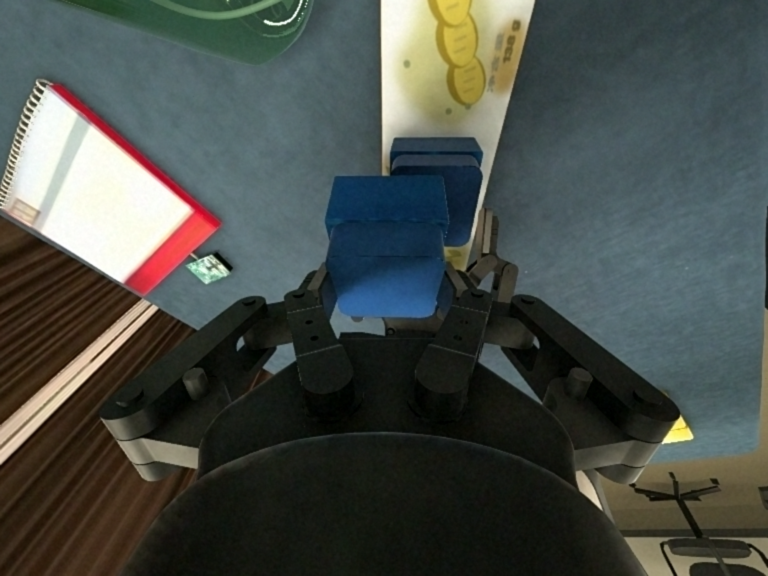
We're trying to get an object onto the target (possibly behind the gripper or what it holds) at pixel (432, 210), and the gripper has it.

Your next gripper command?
Swing the object's back end 4° left and 14° towards the camera, pivoting on its leading end. Shift the object 29.4 mm right and 2.1 mm towards the camera. Then slide it straight on.

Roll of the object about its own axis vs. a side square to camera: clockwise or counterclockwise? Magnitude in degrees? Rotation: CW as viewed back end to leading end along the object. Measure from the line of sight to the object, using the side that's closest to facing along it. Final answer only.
2° counterclockwise

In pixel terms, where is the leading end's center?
[388, 218]

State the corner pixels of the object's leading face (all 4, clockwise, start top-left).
[333, 175], [443, 175], [430, 250], [348, 250]

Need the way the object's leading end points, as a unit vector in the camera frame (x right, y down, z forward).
[0.03, -0.83, 0.56]

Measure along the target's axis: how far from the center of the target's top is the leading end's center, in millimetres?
10.8 mm

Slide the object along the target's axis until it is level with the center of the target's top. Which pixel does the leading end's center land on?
[390, 211]
